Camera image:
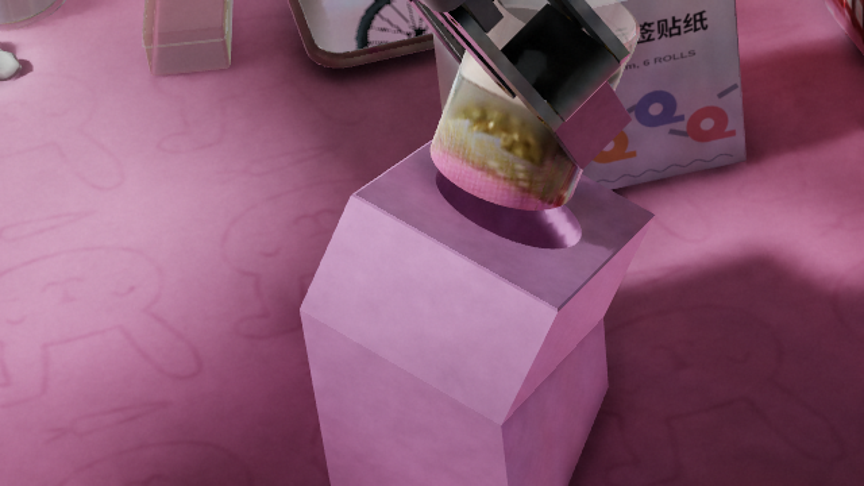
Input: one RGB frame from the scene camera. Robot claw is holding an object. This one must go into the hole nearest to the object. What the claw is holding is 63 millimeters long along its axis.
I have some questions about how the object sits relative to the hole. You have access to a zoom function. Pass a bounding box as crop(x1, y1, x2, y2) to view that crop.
crop(350, 10, 680, 340)
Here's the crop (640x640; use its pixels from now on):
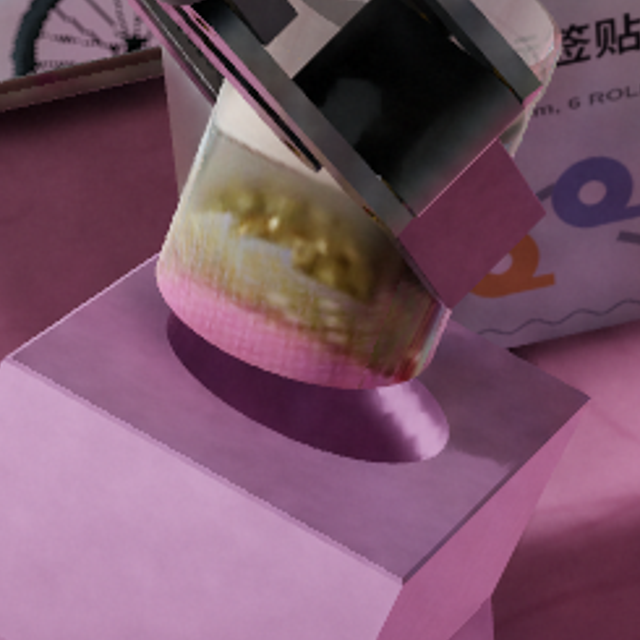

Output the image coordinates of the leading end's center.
(294, 311)

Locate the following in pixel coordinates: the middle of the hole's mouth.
(308, 377)

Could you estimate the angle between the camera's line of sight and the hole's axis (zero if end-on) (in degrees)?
68

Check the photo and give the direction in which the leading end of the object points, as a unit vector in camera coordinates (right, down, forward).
[-0.31, 0.83, 0.46]

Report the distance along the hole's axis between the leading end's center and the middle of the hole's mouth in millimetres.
7.5 mm

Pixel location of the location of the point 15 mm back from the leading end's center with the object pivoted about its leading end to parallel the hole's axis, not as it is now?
(328, 238)

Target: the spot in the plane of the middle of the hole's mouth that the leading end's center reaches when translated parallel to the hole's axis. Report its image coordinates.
(276, 347)

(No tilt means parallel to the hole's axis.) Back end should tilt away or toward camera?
away

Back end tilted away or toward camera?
toward

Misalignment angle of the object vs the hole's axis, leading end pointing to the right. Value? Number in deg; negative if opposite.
4

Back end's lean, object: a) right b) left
b

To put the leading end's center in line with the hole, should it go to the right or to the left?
right

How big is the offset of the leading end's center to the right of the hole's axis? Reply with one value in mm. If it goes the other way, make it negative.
-7.1

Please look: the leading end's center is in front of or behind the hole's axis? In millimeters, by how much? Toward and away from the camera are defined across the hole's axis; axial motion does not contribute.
6.5 mm behind

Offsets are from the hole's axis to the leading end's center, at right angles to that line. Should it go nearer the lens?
Yes
